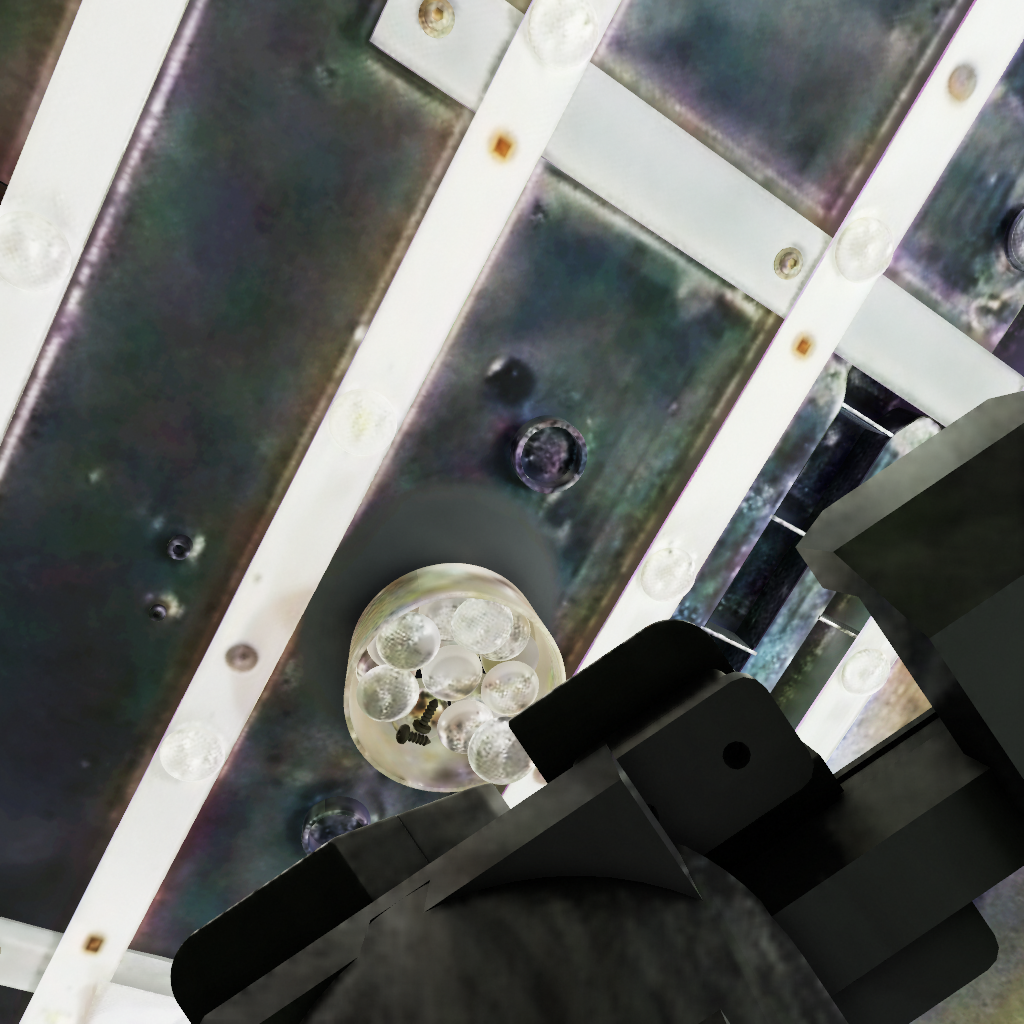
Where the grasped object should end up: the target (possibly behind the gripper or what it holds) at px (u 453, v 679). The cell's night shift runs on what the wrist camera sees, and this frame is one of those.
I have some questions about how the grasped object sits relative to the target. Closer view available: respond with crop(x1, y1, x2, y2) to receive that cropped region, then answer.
crop(370, 580, 590, 800)
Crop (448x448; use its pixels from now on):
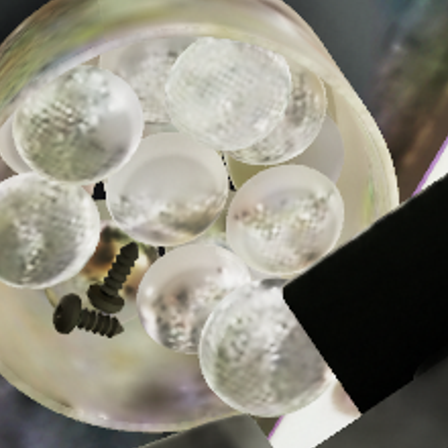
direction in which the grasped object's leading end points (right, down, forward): [-0.14, -0.20, 0.97]
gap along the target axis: 32 mm
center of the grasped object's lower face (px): [271, 342]
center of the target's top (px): [170, 202]
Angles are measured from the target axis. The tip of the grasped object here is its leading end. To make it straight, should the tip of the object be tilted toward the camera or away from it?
The tip should be tilted 6° toward the camera.
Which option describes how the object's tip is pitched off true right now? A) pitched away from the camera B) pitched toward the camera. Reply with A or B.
A
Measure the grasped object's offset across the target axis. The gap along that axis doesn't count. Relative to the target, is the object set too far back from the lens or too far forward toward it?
Too far back from the lens, 2 mm.
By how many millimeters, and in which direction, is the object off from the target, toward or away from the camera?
2 mm away from the camera
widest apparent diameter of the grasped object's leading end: 148 px
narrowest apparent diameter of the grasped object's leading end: 131 px
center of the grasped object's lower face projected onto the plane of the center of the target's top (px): [227, 198]
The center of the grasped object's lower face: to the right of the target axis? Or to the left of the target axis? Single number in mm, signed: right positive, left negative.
7
